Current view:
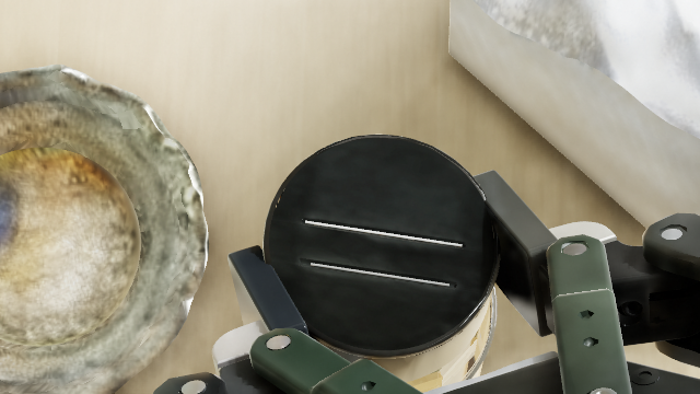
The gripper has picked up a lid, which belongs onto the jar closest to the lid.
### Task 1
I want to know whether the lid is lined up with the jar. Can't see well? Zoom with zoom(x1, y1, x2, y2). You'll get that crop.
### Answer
zoom(120, 24, 490, 394)
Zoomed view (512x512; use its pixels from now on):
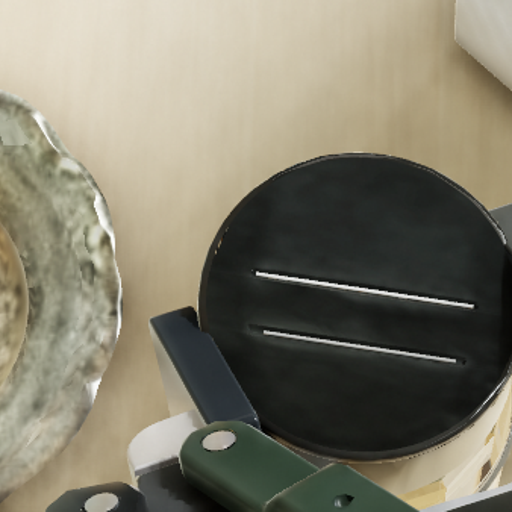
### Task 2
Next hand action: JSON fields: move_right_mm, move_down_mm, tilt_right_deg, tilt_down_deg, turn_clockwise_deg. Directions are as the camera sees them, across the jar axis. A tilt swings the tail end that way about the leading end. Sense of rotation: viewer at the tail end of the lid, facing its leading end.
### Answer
{"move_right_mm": 2.2, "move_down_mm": 3.3, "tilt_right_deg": -4, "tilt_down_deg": 6, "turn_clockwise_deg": 0}
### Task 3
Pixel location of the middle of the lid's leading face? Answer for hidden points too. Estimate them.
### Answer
(354, 346)
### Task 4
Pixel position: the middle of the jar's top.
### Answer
(368, 372)
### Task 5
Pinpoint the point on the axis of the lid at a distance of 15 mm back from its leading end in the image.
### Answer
(360, 313)
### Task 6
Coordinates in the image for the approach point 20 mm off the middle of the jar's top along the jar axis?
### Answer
(368, 341)
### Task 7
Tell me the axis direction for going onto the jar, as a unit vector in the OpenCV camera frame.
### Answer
[0.02, 0.27, 0.96]
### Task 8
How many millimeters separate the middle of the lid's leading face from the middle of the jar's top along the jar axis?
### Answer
Unclear when looking along the axis: roughly 0 to 29 mm. A look from the side would help.
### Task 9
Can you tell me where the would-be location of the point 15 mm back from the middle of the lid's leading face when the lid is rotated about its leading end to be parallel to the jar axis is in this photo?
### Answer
(353, 322)
